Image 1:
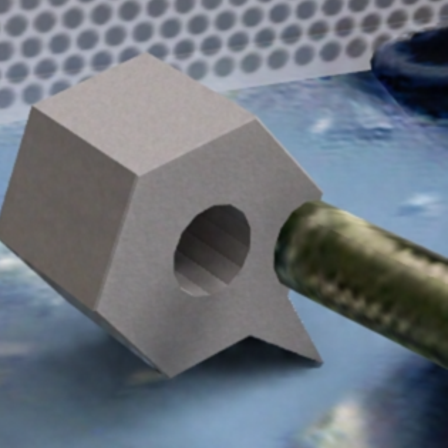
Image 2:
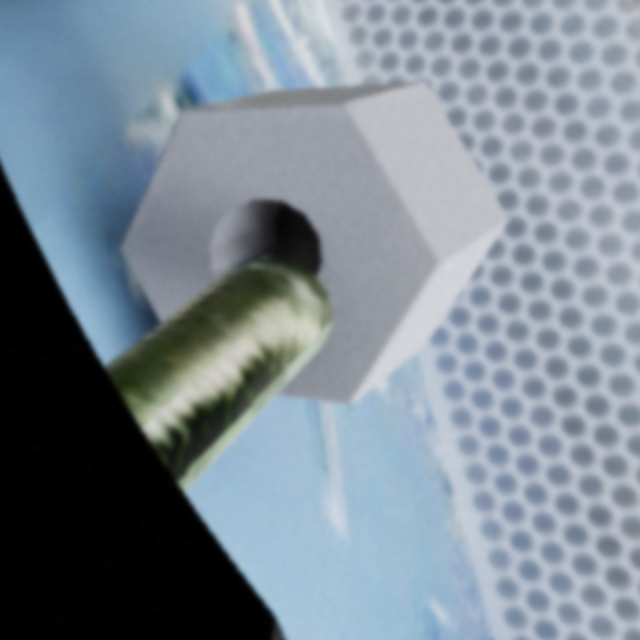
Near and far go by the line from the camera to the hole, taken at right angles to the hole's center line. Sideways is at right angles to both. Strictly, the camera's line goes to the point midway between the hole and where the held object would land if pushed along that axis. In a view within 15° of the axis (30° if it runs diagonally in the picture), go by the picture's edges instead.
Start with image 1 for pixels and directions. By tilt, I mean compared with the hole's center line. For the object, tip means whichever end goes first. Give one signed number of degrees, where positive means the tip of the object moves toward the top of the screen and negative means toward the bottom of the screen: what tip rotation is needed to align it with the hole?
5
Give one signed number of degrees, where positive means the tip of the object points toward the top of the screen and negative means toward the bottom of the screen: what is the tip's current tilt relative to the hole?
-5
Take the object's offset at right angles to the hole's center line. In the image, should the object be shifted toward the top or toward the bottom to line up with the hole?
Toward the bottom
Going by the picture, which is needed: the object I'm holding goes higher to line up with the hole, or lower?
lower
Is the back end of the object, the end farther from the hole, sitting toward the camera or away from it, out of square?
Away from it
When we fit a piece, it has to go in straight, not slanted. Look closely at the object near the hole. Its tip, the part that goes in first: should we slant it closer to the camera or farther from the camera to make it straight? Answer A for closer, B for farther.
B
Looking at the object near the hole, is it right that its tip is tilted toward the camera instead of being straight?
Yes
